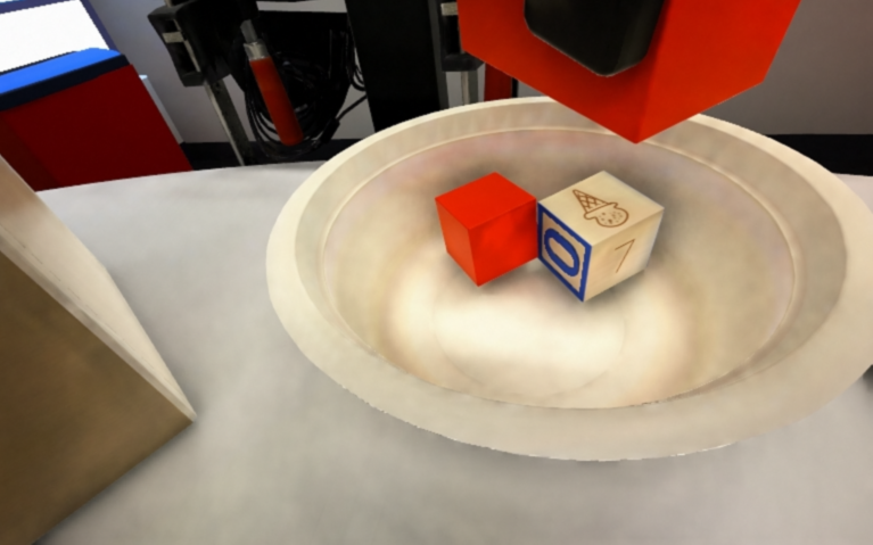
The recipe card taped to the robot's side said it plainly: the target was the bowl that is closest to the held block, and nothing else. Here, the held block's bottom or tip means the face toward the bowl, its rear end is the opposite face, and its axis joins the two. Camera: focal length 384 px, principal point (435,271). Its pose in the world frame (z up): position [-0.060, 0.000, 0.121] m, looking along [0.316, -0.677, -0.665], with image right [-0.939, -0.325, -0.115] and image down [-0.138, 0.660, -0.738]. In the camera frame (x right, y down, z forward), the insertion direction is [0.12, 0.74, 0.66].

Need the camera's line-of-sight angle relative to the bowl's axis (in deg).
60

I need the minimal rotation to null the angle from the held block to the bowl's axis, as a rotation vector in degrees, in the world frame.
[9, 0, 0]

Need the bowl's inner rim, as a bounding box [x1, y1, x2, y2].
[295, 102, 846, 406]

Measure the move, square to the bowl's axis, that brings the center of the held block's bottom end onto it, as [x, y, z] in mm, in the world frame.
[10.5, -5.2, 0.0]

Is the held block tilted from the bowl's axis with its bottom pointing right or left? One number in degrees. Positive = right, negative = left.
1

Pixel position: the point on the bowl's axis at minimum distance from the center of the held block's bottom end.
(538,58)

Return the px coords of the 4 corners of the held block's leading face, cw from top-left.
(461,50), (552,14), (763,83), (635,146)

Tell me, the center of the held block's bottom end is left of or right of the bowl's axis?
Right

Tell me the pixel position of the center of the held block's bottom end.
(583,63)

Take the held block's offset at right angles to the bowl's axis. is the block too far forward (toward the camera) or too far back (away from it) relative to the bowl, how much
too far forward, 6.0 mm

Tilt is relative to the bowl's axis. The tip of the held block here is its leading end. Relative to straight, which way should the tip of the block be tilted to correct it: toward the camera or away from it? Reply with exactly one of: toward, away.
toward

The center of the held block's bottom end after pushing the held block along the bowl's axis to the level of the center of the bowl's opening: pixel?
(566,198)

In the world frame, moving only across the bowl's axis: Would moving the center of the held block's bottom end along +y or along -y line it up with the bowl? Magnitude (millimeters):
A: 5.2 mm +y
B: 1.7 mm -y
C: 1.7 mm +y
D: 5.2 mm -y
D

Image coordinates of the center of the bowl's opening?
(531,186)

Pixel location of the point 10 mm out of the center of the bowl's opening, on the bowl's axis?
(532,154)
